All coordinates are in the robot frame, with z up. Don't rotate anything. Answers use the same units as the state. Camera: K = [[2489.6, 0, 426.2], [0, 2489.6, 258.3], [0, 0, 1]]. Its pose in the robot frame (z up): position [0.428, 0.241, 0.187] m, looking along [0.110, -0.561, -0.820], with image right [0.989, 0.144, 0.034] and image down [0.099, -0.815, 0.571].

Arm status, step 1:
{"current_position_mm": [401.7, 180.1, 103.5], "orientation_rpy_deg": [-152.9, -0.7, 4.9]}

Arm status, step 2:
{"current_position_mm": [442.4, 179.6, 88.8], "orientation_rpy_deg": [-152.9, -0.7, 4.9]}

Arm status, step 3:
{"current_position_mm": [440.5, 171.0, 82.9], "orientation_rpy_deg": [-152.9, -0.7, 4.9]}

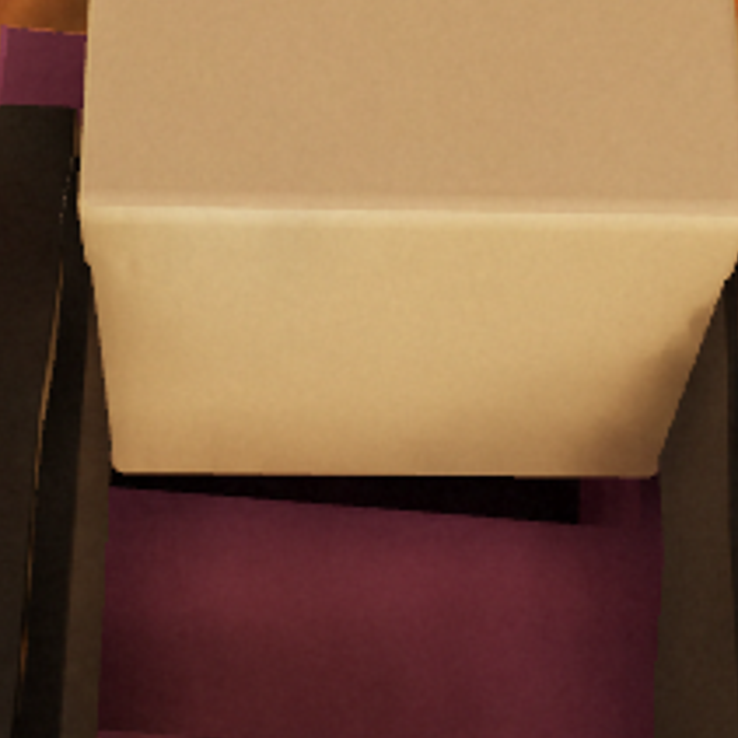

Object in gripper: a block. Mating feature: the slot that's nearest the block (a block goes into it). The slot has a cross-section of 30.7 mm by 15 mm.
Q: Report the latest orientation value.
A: [-152.9, -0.7, 4.9]
